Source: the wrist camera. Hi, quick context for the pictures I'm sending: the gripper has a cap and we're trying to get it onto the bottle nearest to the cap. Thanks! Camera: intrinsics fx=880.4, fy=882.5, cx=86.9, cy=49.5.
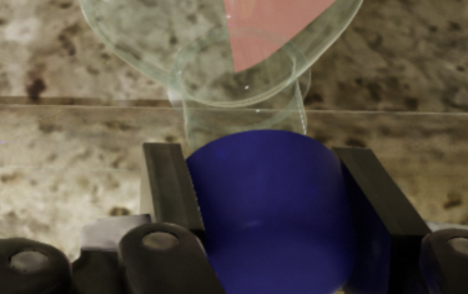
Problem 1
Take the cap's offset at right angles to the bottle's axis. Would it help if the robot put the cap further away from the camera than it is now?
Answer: Yes
